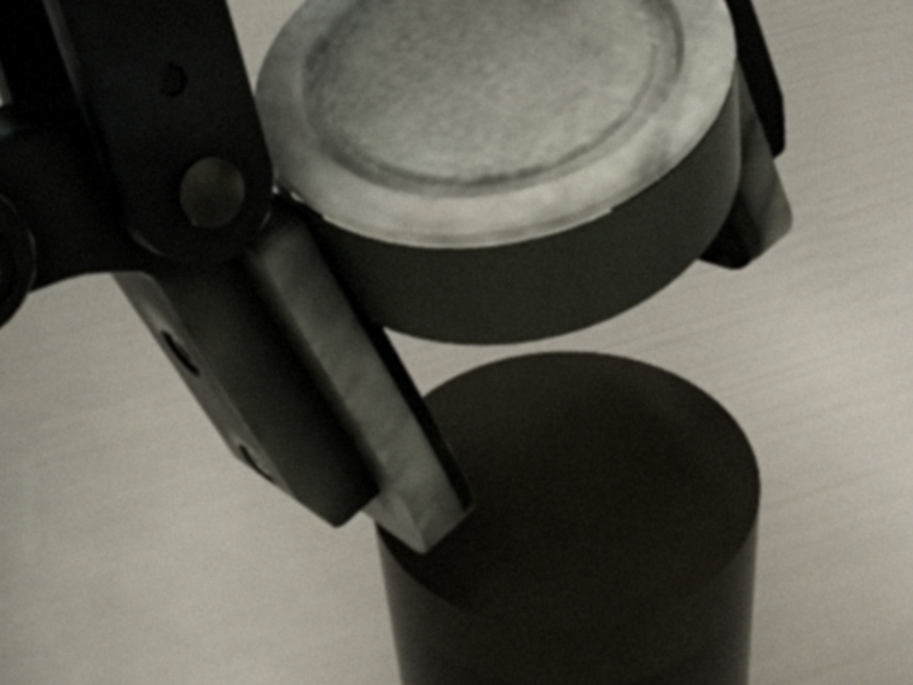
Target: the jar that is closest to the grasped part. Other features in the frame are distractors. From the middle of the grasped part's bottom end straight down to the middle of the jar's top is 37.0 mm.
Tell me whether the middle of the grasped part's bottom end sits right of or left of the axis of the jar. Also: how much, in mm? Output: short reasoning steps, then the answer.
Lower end at x=509, y=169, jar at x=561, y=475
Gap along the axis ≈ 37.0 mm
Pushed straight on, it lands at x=530, y=464
Its miss has a component of 30.1 px left
Scale that way ≈ 9.59 px/mm
Offset = 30.1 / 9.59 = 3.1 mm
Final answer: left, 3.1 mm

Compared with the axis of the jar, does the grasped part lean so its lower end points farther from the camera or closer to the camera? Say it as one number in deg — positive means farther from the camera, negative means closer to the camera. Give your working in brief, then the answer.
If it were straight, the grasped part would be seen about 57° from end-on
It's seen about 46° from end-on
Its top leans 57 - 46 = 11° closer to the camera, so its lower end points farther from the camera
Final answer: 11

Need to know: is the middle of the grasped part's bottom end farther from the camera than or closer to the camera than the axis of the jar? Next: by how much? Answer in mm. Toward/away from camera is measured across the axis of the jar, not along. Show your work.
Lower end at x=509, y=169, jar at x=561, y=475
Gap along the axis ≈ 37.0 mm
Pushed straight on, it lands at x=530, y=464
Its miss has a component of 12.4 px farther from the camera
Scale that way ≈ 6.76 px/mm
Offset = 12.4 / 6.76 = 1.8 mm
Final answer: farther, 1.8 mm

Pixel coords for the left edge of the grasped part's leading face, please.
x=290, y=199

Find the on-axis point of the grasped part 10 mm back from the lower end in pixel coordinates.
x=492, y=85

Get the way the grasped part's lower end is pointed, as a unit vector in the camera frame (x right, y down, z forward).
[0.20, 0.64, 0.74]

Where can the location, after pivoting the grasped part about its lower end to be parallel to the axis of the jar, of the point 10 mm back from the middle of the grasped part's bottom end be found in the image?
x=502, y=70

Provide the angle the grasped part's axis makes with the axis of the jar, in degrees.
12°
